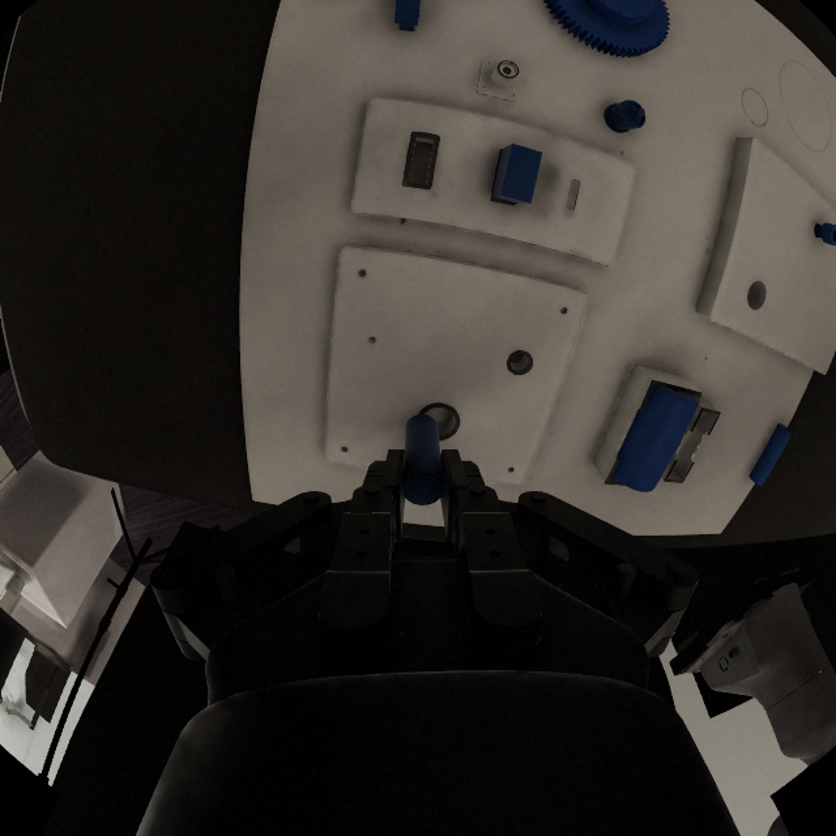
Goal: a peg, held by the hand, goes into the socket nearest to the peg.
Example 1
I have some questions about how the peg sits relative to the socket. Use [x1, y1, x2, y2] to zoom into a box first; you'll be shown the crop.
[330, 380, 470, 520]
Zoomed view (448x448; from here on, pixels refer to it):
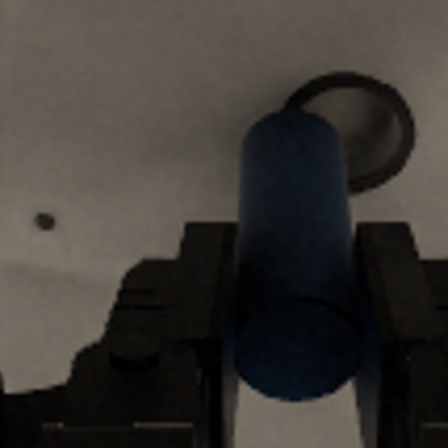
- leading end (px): (292, 154)
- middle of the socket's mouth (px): (345, 136)
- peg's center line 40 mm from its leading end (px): (296, 304)
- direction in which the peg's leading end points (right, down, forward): [0.00, -0.45, 0.89]
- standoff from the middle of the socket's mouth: 1.3 mm
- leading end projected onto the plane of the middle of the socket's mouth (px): (292, 149)

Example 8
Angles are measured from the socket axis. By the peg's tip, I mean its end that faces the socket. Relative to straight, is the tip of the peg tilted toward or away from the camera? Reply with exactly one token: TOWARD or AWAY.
AWAY

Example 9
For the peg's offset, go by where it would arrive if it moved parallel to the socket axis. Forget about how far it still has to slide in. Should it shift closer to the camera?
Yes

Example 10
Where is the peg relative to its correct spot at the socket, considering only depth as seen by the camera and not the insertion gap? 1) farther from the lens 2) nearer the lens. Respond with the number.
1
